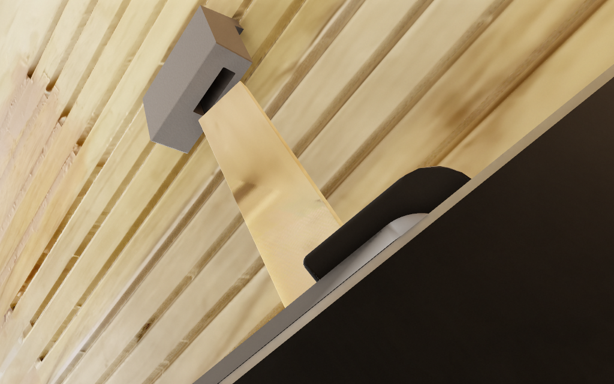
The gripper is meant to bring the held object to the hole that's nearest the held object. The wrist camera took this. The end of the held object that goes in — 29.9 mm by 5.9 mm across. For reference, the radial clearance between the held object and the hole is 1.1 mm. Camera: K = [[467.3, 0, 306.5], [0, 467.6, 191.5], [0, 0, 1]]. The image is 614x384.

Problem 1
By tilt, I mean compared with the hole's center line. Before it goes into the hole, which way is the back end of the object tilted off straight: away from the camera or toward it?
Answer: The back end is tilted 7° toward the camera.
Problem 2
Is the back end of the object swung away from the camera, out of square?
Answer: No
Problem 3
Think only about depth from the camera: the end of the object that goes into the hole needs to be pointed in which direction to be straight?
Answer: Toward the camera
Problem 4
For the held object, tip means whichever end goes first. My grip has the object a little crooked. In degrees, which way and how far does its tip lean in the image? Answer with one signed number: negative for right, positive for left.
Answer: 5°
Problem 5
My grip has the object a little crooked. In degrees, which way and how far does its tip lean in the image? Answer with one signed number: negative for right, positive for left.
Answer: 5°
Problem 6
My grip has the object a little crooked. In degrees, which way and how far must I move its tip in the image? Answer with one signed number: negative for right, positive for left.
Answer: -5°
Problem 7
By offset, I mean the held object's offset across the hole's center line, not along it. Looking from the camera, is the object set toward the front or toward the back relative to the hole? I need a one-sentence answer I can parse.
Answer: It is set toward the front.
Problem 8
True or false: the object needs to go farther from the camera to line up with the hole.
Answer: True
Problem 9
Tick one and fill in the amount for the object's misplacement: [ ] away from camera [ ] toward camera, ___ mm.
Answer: Toward camera, 7.4 mm
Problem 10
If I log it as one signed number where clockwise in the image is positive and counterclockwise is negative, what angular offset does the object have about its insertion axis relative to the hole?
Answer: 15°
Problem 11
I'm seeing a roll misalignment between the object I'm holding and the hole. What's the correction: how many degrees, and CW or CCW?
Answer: 15° CCW
